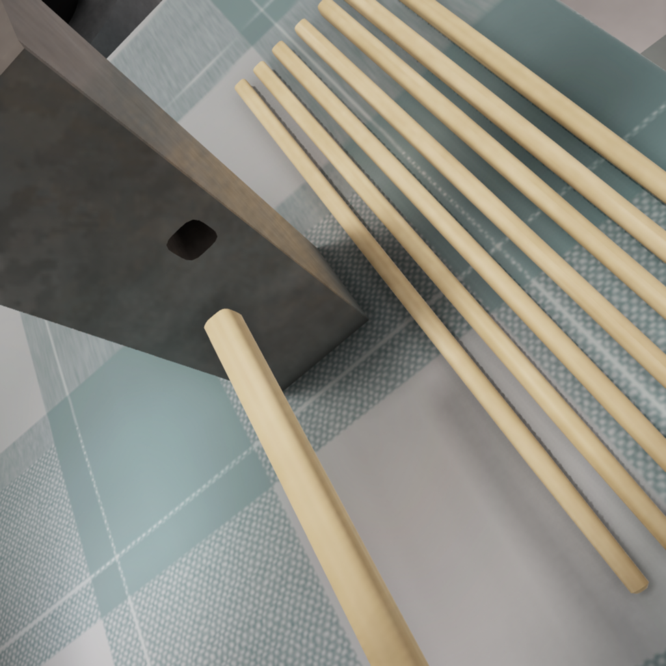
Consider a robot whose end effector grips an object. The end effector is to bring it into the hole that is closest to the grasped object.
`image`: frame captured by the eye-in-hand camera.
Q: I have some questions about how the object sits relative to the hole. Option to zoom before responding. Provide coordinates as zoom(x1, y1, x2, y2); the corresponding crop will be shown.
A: zoom(70, 180, 410, 520)
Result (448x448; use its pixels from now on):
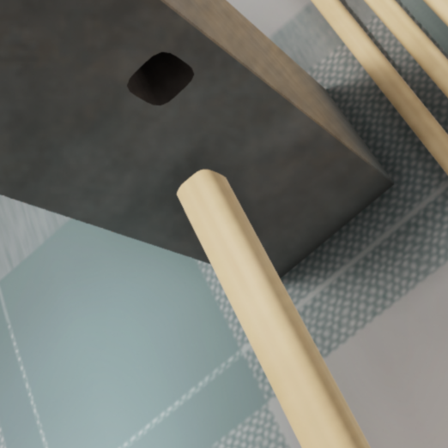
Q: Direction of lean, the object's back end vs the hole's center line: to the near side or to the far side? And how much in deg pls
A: 3.6° to the far side
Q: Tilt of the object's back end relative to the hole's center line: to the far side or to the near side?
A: Far side
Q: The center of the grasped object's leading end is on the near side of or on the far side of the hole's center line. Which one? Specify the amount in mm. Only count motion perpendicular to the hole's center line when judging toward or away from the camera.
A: 1.6 mm to the far side
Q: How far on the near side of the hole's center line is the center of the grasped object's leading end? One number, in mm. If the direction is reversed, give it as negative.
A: -1.6
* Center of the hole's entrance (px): (161, 79)
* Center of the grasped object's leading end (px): (200, 183)
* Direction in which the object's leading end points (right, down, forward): [-0.48, -0.76, 0.44]
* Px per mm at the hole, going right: 7.4
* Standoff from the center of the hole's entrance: 17.6 mm
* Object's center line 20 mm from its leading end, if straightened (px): (268, 310)
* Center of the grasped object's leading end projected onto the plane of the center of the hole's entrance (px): (152, 94)
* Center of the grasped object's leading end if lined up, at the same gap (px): (211, 169)
